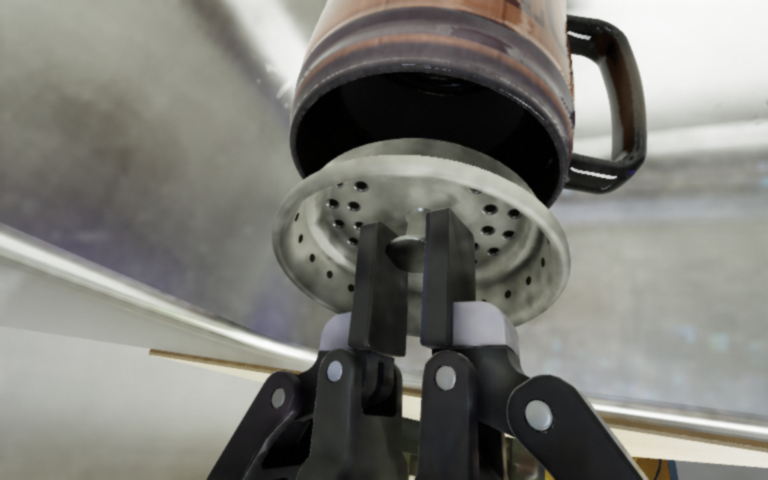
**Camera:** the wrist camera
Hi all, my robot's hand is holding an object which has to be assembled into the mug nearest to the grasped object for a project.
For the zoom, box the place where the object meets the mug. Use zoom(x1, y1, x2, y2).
zoom(200, 0, 630, 430)
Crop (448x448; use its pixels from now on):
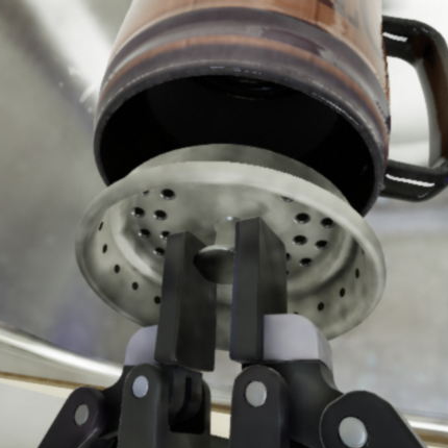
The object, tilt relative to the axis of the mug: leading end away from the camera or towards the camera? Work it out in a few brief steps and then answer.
If it were straight, the object would be seen about 59° from end-on
It's seen about 49° from end-on
Its back end leans 59 - 49 = 10° towards the camera, so its leading end points away from the camera
Answer: Away
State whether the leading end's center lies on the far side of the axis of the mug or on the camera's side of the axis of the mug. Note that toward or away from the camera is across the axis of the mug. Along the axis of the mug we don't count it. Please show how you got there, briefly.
Leading end at (229, 225), mug at (230, 189)
Gap along the axis ≈ 9.3 mm
Pushed straight in, it lands at (233, 201)
Its miss has a component of 11.3 px away from the camera
Scale that way ≈ 1.84 px/mm
Offset = 11.3 / 1.84 = 6.1 mm
Answer: Far side
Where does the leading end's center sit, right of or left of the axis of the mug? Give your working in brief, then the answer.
Leading end at (229, 225), mug at (230, 189)
Gap along the axis ≈ 9.3 mm
Pushed straight in, it lands at (233, 201)
Its miss has a component of 4.7 px right
Scale that way ≈ 3.17 px/mm
Offset = 4.7 / 3.17 = 1.5 mm
Answer: Right
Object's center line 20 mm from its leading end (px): (222, 278)
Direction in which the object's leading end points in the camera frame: [0.16, -0.78, 0.60]
